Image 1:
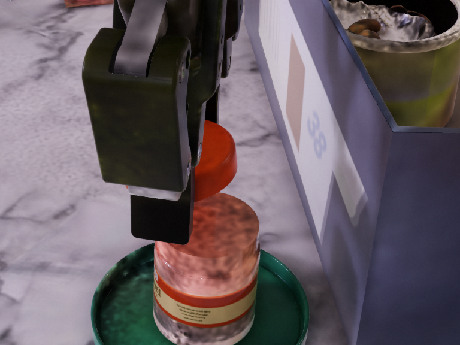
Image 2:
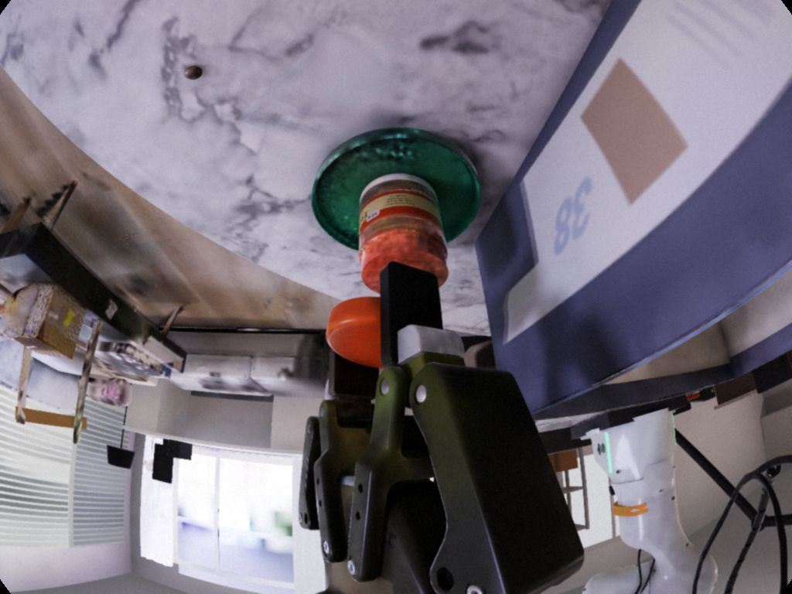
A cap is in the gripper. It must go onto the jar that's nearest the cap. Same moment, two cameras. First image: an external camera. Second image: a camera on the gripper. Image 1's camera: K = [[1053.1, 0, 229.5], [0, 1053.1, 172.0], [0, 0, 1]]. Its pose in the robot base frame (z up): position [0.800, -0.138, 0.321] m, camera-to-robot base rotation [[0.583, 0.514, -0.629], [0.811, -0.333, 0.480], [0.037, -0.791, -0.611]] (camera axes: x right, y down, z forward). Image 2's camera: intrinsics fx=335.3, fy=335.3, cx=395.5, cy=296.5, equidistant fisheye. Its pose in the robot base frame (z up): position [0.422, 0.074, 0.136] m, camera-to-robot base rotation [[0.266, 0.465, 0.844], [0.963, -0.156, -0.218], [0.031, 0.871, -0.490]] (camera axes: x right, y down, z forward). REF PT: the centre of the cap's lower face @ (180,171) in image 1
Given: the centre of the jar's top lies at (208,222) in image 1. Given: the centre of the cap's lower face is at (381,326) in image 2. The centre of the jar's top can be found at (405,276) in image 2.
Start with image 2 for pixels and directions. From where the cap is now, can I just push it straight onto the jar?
No. Tilt the cap's back end 7° to the right and 5° further from the camera, pivoting on its leading end. Shift the cap 1.1 cm to the right and 0.3 cm further from the camera. Then slide it straight on.
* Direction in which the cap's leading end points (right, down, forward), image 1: [0.11, 0.81, 0.58]
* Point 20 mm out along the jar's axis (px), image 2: (407,316)
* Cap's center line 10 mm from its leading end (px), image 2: (378,348)
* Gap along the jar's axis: 2.6 cm
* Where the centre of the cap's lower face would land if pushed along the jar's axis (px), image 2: (381,273)
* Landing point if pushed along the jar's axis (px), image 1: (179,223)
